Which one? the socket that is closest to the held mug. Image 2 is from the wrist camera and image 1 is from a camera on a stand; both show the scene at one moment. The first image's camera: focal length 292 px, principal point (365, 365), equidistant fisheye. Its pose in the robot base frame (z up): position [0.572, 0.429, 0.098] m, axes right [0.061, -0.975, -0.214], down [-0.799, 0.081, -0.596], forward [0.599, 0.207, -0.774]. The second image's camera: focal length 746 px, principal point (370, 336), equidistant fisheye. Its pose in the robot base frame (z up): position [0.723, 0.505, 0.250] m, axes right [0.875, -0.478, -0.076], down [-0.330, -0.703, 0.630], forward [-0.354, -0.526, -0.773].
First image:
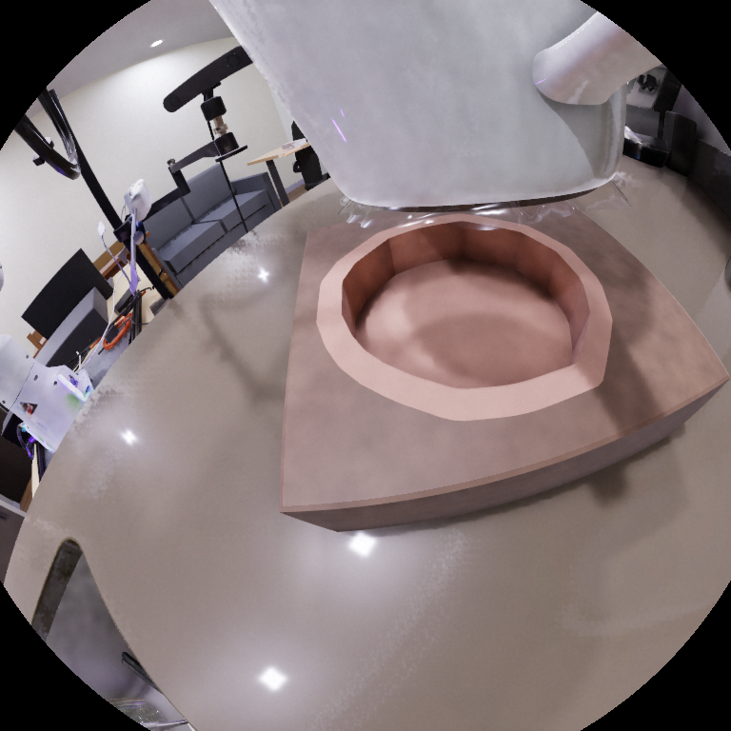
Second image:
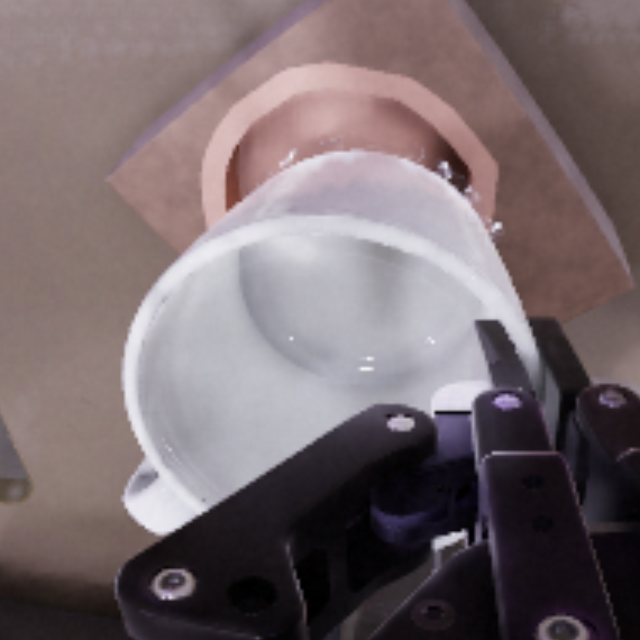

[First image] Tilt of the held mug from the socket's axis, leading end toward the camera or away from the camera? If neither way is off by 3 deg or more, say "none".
none
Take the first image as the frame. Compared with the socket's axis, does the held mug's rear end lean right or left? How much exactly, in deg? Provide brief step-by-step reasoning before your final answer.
Leading end at (480, 169)
30 mm back along its center line: (452, 64)
If it were straight, that would be at (469, 63)
The difference has a component of 16.9 px left
At about 4.17 px/mm, that's 16.9 / 4.17 = 4.1 mm
Its rear end leans asin(4.1 / 30) = 8° that way, so its leading end points right
=> Left, 8 deg
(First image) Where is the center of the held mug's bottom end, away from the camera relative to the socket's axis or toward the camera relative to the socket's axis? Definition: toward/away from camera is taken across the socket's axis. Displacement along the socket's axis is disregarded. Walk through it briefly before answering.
The first image: leading end at (480, 169), socket at (468, 278)
The second image: leading end at (363, 271), socket at (346, 208)
Let g be the gap along the axis, d the offset away from the first image's camera, and s the offset to the right in the first image
s ≈ 3.7 mm
In the first image it looks 30.8 mm out along the axis: 0.8 g + 0.59 d - 0.01 s = 30.8
In the second image it looks 8.3 mm across the axis (right is positive): 0.9 d + 0.44 s = 8.3
Solving: g = 33.1 mm, d = 7.4 mm
=> Away
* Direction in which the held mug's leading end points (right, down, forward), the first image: [0.33, 0.63, 0.71]
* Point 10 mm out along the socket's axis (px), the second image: (343, 224)
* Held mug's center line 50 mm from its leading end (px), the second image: (342, 368)
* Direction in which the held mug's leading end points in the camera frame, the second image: [0.08, -0.52, 0.85]
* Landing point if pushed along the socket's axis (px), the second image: (371, 213)
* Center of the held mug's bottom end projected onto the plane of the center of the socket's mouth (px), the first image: (480, 266)
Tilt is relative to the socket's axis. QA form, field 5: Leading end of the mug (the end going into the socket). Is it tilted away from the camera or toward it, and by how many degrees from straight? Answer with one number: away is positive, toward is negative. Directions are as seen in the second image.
8°
